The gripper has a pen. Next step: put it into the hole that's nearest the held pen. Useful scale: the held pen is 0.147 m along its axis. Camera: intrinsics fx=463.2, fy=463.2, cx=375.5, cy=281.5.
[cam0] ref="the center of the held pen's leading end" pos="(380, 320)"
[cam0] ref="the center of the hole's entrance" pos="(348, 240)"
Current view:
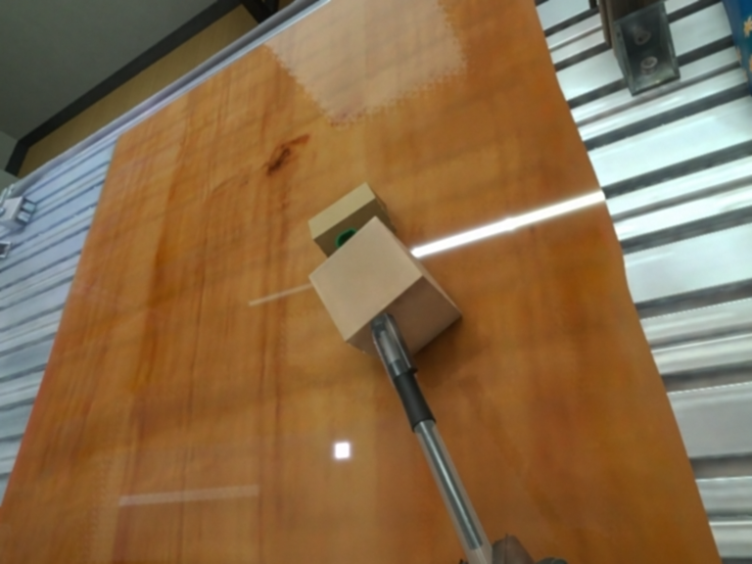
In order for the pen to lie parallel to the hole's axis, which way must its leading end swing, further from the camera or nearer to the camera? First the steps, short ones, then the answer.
Leading end at (380, 320)
50 mm back along its center line: (413, 394)
If it were straight, that would be at (405, 383)
The difference has a component of 14.7 px further from the camera
At about 1.54 px/mm, that's 14.7 / 1.54 = 9.5 mm
Its tail end leans asin(9.5 / 50) = 11° that way, so its leading end points nearer to the camera
So: further

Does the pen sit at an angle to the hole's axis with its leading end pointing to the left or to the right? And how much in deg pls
2 degrees left

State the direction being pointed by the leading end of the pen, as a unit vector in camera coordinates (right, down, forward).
[-0.30, -0.63, 0.72]

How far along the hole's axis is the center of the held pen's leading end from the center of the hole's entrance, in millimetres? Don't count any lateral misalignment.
101.6 mm

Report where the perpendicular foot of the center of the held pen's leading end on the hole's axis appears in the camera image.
(380, 320)

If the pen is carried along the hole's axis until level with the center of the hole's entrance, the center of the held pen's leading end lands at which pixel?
(348, 240)
